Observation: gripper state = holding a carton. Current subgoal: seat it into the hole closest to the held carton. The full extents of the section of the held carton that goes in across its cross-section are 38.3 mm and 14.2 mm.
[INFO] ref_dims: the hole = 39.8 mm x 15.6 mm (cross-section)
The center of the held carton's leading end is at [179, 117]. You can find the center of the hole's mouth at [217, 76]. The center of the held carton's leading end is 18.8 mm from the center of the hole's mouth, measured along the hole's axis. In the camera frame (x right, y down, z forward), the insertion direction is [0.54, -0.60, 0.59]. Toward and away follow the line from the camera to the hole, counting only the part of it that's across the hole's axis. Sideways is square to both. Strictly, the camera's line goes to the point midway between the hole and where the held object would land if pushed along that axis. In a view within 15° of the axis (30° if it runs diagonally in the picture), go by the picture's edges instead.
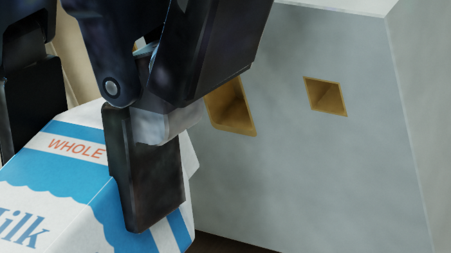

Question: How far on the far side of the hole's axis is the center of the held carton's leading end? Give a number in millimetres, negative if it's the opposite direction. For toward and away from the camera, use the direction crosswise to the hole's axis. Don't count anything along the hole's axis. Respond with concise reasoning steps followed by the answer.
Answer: Leading end at [179, 117], hole at [217, 76]
Gap along the axis ≈ 18.8 mm
Pushed straight in, it lands at [214, 80]
Its miss has a component of 5.5 px away from the camera
Scale that way ≈ 2.0 px/mm
Offset = 5.5 / 2.0 = 2.8 mm
Final answer: 2.8
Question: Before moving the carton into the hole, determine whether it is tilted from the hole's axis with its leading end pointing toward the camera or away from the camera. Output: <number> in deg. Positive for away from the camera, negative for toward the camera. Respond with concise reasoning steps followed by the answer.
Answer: Leading end at [179, 117]
50 mm back along its center line: [77, 229]
If it were straight, that would be at [77, 227]
The difference has a component of 1.7 px away from the camera
At about 1.77 px/mm, that's 1.7 / 1.77 = 1.0 mm
Its back end leans asin(1.0 / 50) = 1° that way, so its leading end points toward the camera
Final answer: -1
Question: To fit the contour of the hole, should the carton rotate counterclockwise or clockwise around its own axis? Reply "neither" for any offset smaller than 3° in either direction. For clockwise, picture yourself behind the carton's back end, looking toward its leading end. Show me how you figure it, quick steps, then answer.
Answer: Across its leading end, its midline runs from [161, 67] to [197, 165]
Matched to the hole, that would run from [162, 68] to [196, 164]
So it's rolled about 2° counterclockwise
Final answer: neither
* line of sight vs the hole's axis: 53°
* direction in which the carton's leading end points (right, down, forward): [0.54, -0.61, 0.57]
